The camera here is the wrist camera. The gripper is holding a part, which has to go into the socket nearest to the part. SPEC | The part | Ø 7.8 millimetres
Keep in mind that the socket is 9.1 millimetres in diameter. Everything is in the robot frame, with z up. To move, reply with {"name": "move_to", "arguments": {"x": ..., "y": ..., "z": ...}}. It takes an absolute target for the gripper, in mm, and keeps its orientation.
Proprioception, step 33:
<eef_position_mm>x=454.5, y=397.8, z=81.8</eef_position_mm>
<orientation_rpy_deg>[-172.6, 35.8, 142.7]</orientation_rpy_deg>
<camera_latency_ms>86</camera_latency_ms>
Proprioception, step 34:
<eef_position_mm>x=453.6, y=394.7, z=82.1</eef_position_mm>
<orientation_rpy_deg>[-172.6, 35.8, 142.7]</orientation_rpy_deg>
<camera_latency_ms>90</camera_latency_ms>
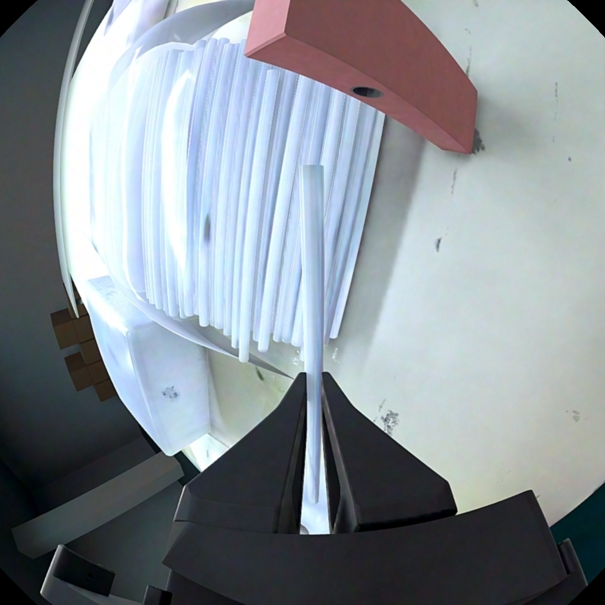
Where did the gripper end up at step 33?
x=454.5, y=397.8, z=81.8
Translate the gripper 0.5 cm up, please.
{"name": "move_to", "arguments": {"x": 453.6, "y": 394.7, "z": 87.1}}
